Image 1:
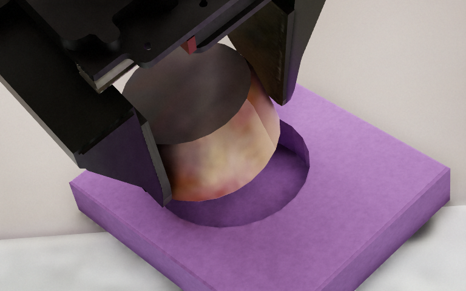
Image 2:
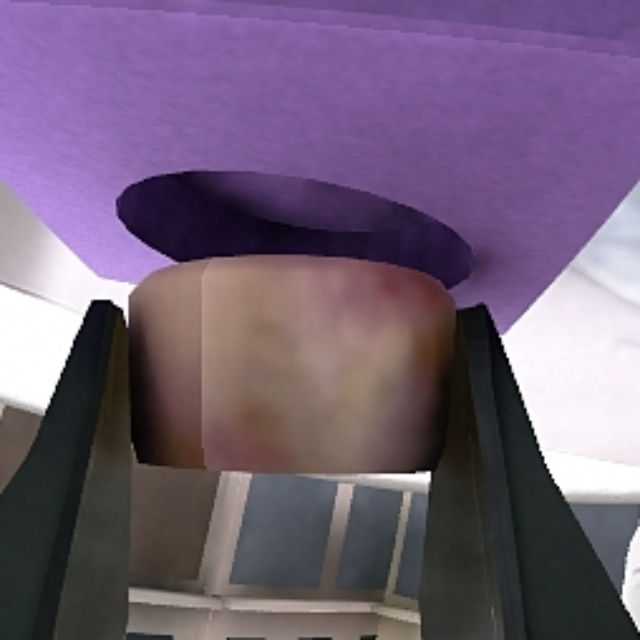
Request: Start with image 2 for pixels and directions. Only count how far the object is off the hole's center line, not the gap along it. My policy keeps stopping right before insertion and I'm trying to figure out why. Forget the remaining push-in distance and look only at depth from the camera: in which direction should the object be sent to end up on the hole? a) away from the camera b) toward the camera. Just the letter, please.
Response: b

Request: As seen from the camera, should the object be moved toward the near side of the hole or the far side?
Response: near

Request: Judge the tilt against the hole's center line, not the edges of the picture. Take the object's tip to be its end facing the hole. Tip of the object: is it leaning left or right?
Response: Left.

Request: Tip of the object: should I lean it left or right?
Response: Right.

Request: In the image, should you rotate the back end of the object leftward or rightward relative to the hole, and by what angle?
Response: Leftward, 8°

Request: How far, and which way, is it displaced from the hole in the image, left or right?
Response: 1 mm right
